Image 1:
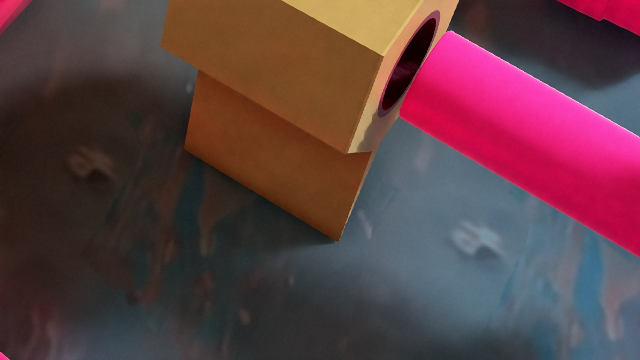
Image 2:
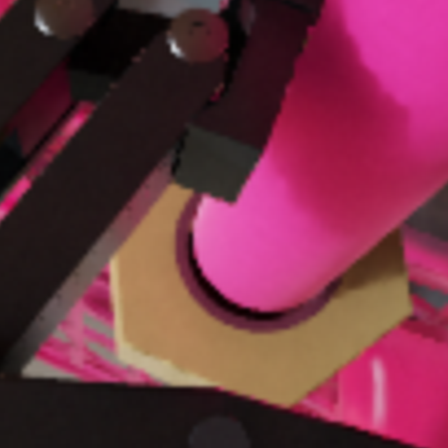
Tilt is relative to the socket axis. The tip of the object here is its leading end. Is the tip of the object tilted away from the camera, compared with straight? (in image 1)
No
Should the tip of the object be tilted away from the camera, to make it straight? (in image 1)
Yes
